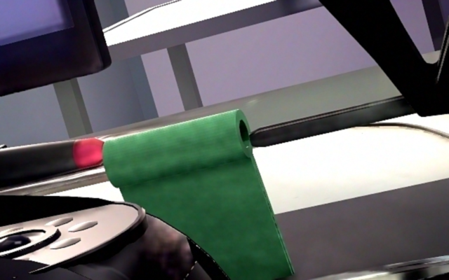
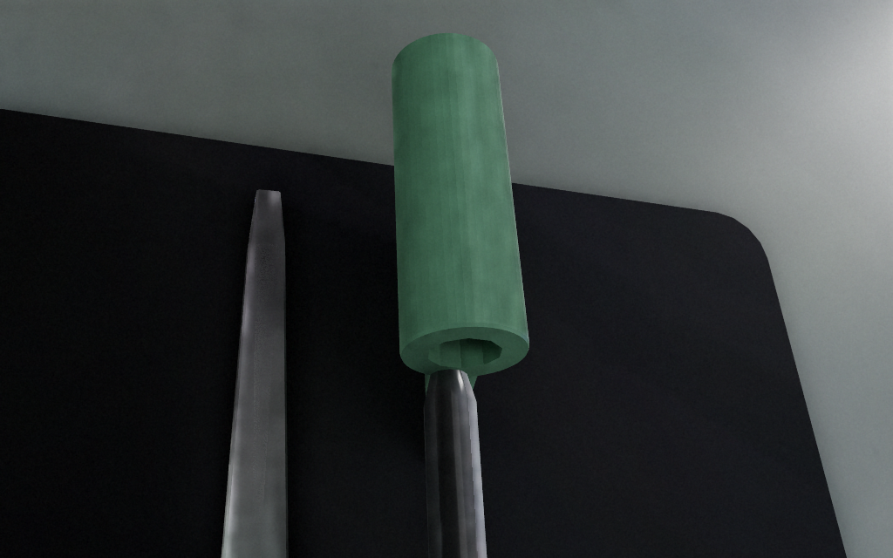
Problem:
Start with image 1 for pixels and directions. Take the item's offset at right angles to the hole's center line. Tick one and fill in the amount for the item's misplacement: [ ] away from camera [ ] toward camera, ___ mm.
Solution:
Toward camera, 2 mm
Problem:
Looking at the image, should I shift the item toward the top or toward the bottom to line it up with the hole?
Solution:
Shift it toward the top of the image.
